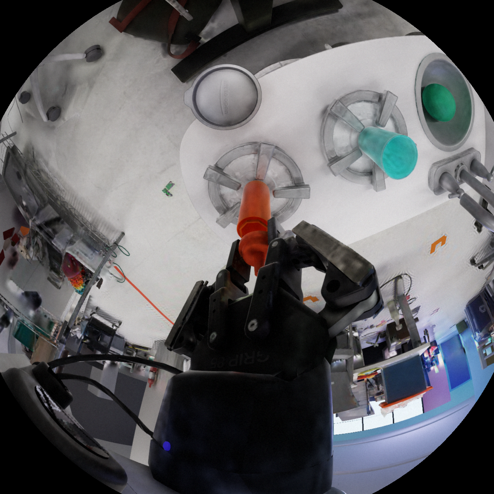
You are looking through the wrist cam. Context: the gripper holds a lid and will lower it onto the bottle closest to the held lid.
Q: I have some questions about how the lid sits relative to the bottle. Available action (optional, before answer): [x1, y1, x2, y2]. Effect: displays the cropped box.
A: [190, 170, 310, 290]
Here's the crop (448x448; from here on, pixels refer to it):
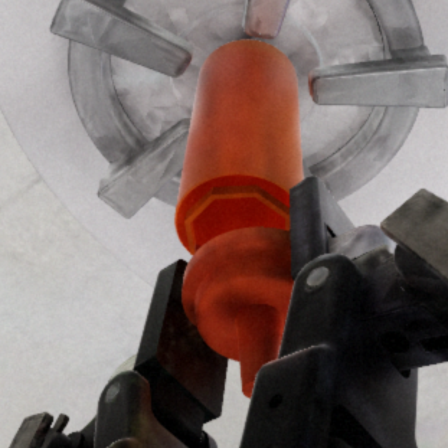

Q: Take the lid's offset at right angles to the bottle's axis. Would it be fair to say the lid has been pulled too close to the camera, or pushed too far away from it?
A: pulled

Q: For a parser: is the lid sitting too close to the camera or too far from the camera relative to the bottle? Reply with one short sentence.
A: It is too close to the camera.

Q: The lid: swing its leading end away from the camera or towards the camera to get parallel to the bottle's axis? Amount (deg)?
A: towards, 3.2°

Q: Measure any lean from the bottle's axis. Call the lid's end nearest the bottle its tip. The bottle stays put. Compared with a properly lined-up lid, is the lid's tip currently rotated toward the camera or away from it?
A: The tip is rotated 3.2° away from the camera.

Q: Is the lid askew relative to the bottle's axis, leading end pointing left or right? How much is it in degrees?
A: left, 0.1°

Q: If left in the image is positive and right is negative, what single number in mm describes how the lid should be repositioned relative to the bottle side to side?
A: +6 mm
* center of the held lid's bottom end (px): (260, 286)
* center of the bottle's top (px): (239, 235)
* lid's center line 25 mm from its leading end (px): (258, 366)
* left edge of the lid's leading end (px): (183, 284)
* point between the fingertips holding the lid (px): (257, 250)
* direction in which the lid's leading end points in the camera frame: [0.06, -0.65, 0.76]
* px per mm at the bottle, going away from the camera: 2.9
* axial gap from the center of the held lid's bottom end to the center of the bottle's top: 27 mm
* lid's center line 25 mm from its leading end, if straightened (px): (258, 370)
